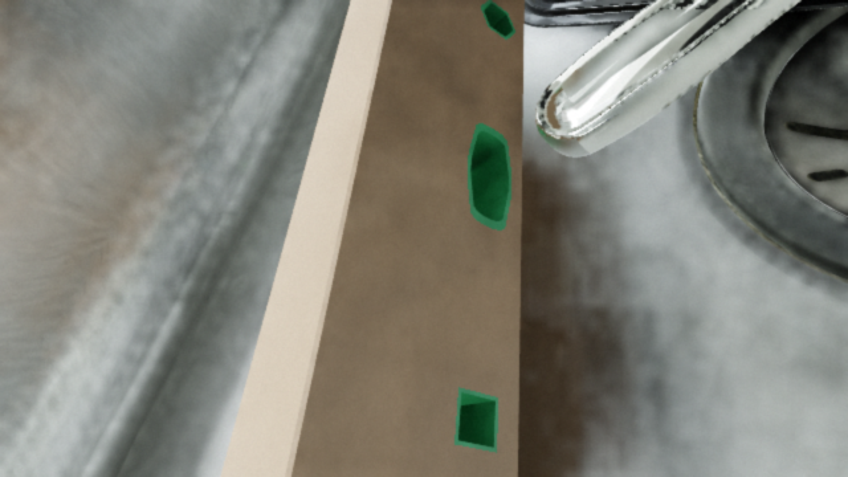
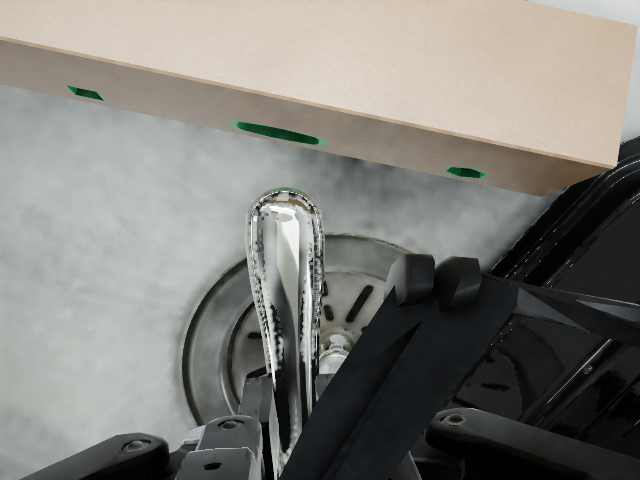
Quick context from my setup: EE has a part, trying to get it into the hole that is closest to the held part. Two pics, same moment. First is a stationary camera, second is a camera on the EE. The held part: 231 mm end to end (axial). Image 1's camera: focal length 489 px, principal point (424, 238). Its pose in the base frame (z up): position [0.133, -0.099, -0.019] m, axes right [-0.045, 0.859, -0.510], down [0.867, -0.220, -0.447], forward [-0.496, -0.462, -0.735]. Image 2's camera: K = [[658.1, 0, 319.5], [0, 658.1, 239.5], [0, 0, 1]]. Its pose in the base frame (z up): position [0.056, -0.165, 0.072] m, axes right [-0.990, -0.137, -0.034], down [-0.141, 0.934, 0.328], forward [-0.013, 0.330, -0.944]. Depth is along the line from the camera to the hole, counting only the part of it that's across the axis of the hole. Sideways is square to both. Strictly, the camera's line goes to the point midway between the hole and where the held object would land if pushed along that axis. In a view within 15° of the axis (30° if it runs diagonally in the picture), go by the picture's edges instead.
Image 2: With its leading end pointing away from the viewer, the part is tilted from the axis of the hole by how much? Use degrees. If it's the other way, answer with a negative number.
-9

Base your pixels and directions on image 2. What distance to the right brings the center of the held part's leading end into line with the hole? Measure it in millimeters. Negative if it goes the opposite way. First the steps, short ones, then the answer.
Leading end at (282, 186), hole at (278, 133)
Gap along the axis ≈ 13.0 mm
Pushed straight in, it lands at (292, 138)
Its miss has a component of 14.8 px to the right
Scale that way ≈ 3.84 px/mm
Offset = 14.8 / 3.84 = 3.9 mm
So: -3.9

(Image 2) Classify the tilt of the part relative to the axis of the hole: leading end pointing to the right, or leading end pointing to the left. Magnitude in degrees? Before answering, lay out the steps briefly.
Leading end at (282, 186)
50 mm back along its center line: (292, 374)
If it were straight, that would be at (243, 377)
The difference has a component of 49.6 px to the right
At about 3.84 px/mm, that's 49.6 / 3.84 = 12.9 mm
Its tail end leans asin(12.9 / 50) = 15° that way, so its leading end points to the left
So: Left, 15 degrees

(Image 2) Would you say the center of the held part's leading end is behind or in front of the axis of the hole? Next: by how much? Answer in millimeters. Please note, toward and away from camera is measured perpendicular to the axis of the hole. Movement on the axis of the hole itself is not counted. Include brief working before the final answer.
Image 2: leading end at (282, 186), hole at (278, 133)
Image 1: leading end at (543, 136), hole at (490, 174)
Let g be the gap along the axis, d the offset away from image 2's camera, and s the offset to the right in image 2
s ≈ 3.9 mm
In image 2 it looks 13.2 mm out along the axis: 0.97 g + 0.24 d = 13.2
In image 1 it looks -0.5 mm across the axis (down is positive): 0.78 d - 0.62 s = -0.5
Solving: g = 13.0 mm, d = 2.5 mm
So: Behind, 2.5 mm
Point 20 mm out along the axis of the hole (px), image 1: (562, 126)
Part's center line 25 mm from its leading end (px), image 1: (662, 49)
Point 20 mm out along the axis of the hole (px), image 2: (262, 208)
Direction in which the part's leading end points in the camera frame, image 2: [-0.05, -1.00, -0.08]
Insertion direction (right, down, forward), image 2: [0.19, -0.98, 0.10]
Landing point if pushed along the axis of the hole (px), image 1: (499, 165)

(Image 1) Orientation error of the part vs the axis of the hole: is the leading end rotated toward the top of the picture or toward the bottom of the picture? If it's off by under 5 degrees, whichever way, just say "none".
none

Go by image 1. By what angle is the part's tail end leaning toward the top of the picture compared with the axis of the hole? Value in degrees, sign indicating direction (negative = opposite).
2

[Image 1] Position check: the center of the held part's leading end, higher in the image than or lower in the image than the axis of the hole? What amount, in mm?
Higher, 0.5 mm

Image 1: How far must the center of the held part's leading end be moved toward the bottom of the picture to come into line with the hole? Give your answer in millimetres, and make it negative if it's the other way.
0.5
